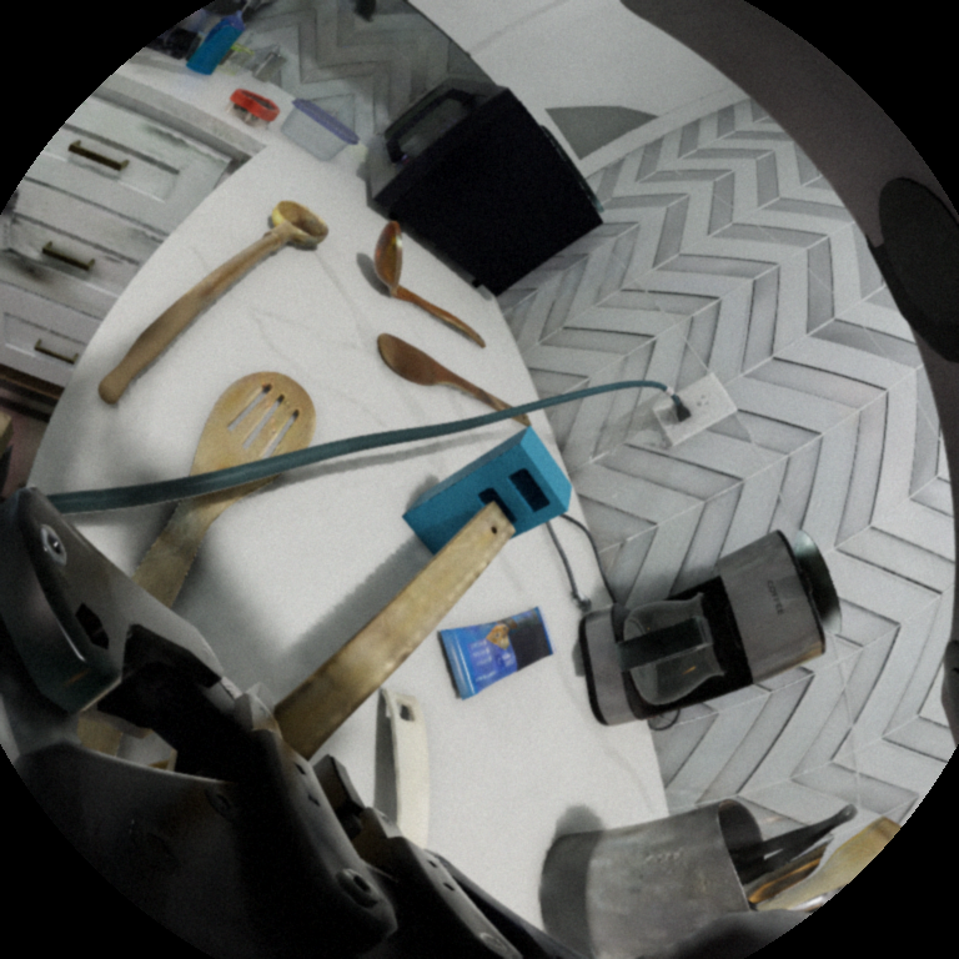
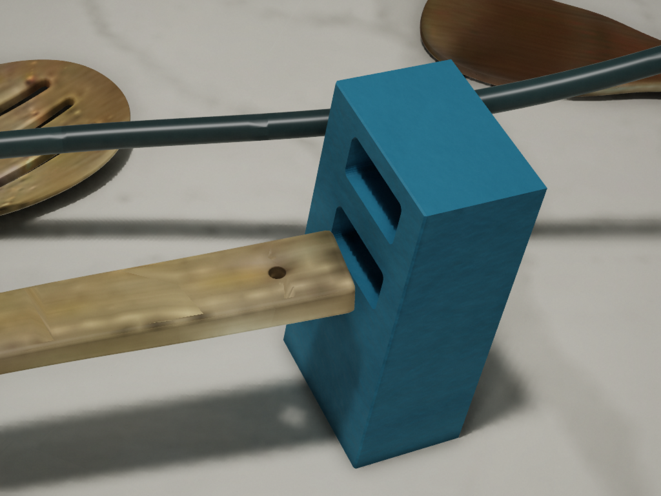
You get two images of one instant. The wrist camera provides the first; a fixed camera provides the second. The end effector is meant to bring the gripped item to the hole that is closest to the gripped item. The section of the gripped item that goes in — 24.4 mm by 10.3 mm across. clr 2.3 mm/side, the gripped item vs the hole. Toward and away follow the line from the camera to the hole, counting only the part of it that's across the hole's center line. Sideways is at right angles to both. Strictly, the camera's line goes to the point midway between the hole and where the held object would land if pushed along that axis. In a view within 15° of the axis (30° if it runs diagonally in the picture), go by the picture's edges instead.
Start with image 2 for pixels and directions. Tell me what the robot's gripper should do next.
Swing the gripped item's rear end 11° toward the viewer, pivoting on its leading end. Turn it 5° clockwise, as seen from its rear end. Move the gripped item 2.6 mm toward the top of the picture and 4.6 mm away from the viewer. Then guide it straight in.
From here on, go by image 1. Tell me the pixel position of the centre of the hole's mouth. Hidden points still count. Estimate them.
(496,508)
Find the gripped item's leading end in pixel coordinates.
(500,518)
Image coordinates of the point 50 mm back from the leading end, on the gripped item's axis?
(461,559)
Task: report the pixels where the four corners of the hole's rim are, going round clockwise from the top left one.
(474,496), (491,485), (517,520), (500,529)
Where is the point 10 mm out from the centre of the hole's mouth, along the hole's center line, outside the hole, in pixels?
(492,516)
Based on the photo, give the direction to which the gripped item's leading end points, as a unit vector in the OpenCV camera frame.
[0.46, -0.36, 0.81]
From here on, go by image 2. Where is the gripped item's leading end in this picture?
(344,269)
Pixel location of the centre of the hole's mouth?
(356,256)
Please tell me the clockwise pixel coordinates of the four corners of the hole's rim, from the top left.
(338,201), (384,276), (374,312), (329,238)
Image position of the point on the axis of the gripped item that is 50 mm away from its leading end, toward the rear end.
(162,307)
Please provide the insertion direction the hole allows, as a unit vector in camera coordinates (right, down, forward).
[0.89, -0.21, 0.40]
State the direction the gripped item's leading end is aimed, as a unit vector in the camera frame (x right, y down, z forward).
[0.96, -0.19, 0.21]
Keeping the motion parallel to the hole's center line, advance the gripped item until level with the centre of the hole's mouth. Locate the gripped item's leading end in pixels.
(365,264)
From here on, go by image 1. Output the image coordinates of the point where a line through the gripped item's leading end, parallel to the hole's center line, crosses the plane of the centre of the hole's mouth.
(502,513)
